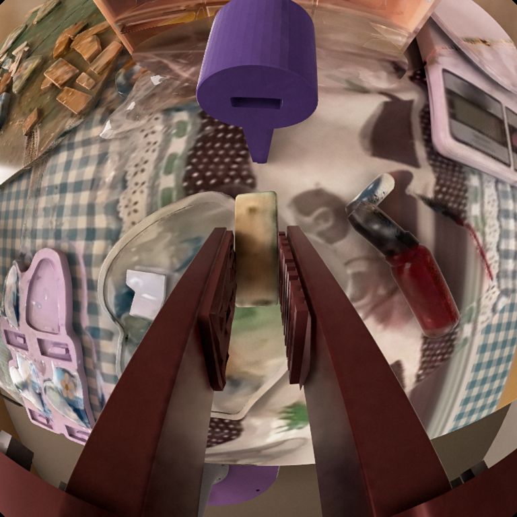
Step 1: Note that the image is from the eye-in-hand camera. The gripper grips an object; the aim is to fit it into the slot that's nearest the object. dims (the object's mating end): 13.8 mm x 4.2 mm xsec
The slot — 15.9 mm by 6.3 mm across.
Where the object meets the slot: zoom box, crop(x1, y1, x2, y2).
crop(100, 80, 410, 390)
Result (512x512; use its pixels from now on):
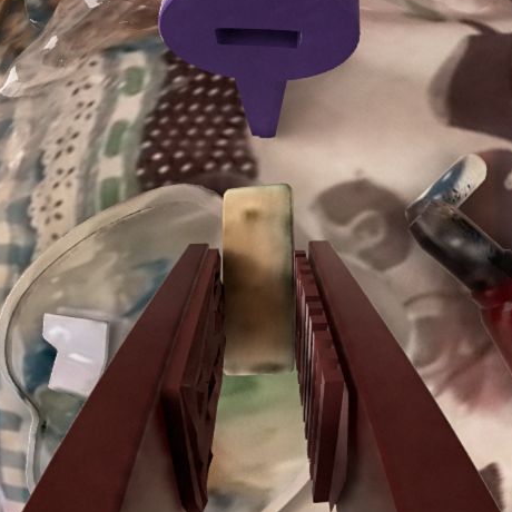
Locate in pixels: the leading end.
(259, 184)
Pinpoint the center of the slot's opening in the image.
(258, 37)
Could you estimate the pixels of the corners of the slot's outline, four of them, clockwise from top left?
(214, 28), (301, 31), (299, 48), (218, 45)
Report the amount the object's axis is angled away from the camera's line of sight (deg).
85°
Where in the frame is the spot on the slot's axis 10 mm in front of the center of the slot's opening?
(254, 82)
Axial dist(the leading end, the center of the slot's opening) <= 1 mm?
no
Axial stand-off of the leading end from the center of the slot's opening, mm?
27.2 mm
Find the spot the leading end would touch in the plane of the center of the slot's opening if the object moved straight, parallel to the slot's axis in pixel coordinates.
(268, 61)
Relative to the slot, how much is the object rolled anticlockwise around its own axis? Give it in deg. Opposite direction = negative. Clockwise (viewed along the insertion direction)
8
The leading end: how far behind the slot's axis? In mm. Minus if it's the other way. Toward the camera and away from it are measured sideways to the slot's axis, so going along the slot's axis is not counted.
9.0
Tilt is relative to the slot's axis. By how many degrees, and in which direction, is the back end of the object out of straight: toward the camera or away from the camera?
8°, away from the camera
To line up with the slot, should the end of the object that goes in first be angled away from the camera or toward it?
away
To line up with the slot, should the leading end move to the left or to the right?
left
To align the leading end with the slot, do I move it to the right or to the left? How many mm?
left, 2.3 mm
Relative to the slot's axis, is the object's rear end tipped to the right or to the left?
right
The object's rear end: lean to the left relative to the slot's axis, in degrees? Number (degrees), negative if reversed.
-5
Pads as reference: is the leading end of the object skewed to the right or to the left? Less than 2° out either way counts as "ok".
ok
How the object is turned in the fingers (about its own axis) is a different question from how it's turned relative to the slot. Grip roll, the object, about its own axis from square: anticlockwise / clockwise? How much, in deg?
anticlockwise, 9°
